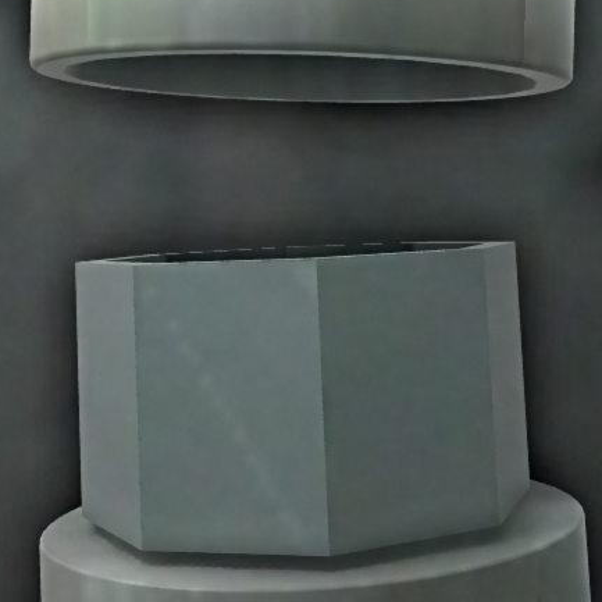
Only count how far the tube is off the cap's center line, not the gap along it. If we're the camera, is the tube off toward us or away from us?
away from us
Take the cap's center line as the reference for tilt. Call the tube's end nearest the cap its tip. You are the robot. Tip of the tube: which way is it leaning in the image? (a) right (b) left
b
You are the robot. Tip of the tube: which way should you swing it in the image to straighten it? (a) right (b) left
a
